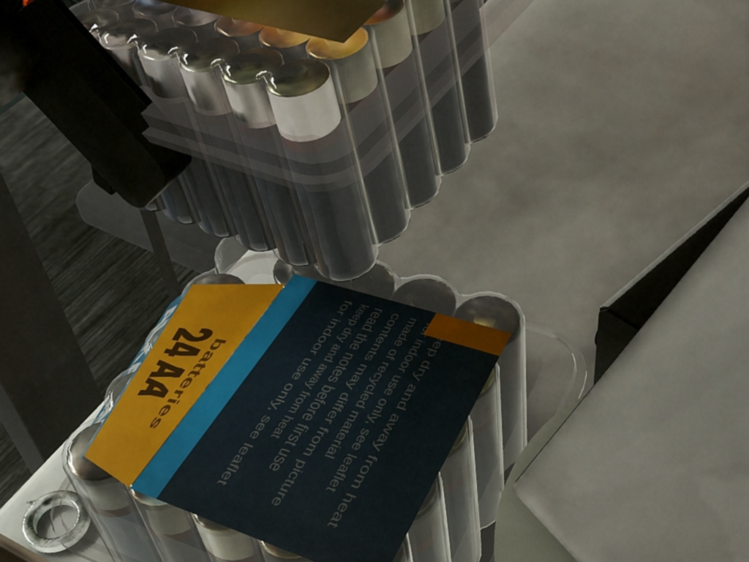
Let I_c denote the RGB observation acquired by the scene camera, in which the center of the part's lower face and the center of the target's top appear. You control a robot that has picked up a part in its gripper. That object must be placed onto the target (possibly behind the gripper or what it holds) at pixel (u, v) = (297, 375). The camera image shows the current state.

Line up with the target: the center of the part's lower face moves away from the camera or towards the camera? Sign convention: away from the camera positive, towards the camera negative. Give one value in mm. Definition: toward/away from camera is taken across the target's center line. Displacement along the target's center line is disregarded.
-33.7
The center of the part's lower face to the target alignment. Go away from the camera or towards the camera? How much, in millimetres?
Towards, 33.7 mm
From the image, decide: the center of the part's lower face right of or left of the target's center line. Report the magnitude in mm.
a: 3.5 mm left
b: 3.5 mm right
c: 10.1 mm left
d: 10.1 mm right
d
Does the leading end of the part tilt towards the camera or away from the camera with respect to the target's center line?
Towards
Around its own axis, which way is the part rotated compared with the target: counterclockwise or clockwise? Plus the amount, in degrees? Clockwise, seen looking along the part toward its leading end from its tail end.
Clockwise, 9 deg
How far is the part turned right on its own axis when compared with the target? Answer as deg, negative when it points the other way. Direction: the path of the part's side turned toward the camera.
-9
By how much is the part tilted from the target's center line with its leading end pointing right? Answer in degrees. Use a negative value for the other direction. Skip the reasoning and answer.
+4
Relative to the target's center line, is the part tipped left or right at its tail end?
Left
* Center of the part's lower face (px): (304, 158)
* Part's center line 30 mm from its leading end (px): (268, 31)
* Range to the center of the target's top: 22.2 cm
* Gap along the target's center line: 26.6 mm
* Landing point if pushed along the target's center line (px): (321, 250)
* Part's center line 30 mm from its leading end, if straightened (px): (280, 33)
